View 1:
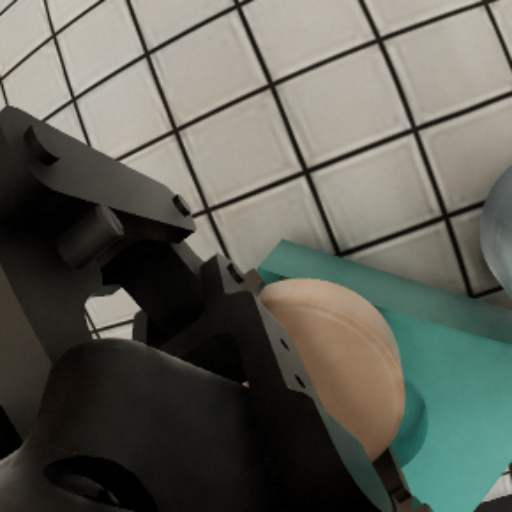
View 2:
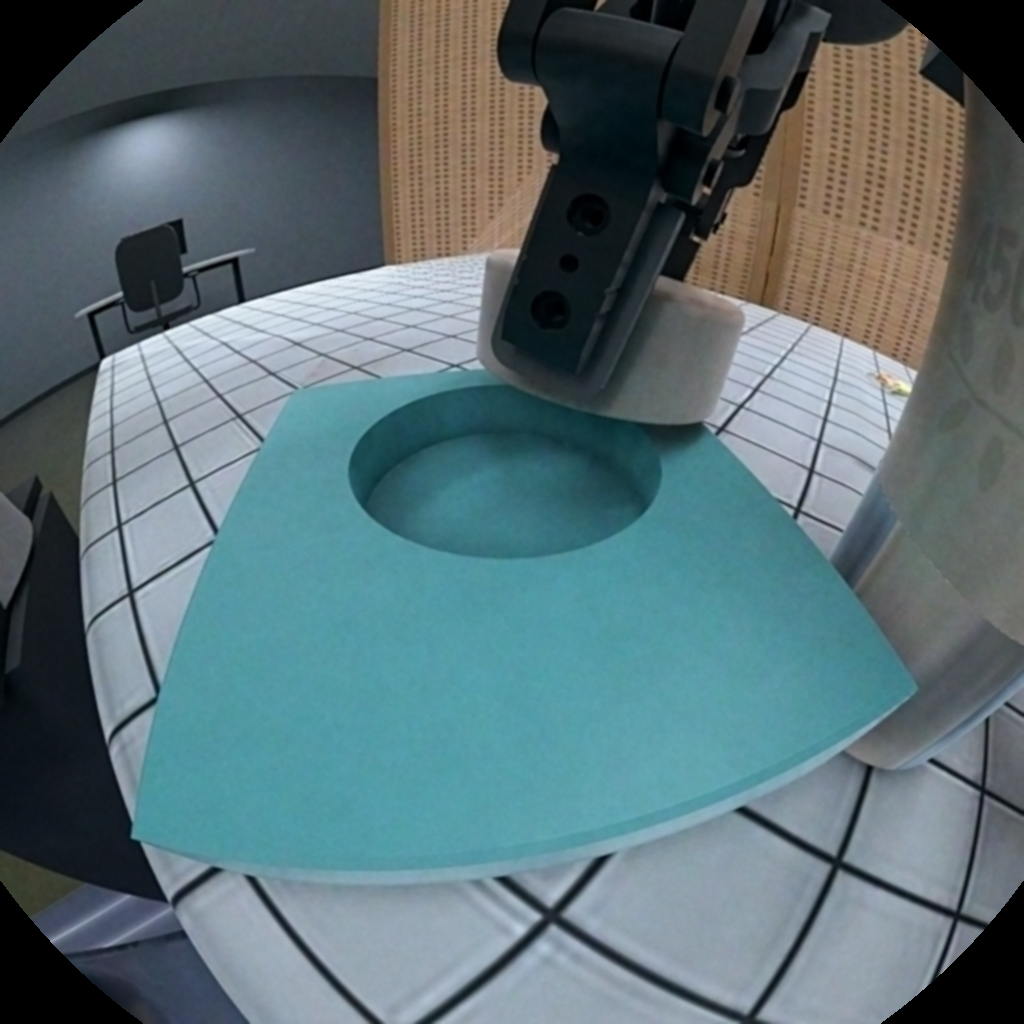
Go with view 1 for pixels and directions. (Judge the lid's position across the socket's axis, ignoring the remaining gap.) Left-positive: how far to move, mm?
-17.5 mm

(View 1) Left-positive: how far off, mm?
17.5 mm

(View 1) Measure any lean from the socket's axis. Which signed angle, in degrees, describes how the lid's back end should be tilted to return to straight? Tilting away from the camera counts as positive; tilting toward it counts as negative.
+7°

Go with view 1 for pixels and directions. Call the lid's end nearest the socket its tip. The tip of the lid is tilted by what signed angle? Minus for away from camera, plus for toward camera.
-7°

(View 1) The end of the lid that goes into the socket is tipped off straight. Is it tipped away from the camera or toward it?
away

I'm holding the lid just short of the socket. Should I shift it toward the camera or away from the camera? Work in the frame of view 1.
I should shift it away from the camera.
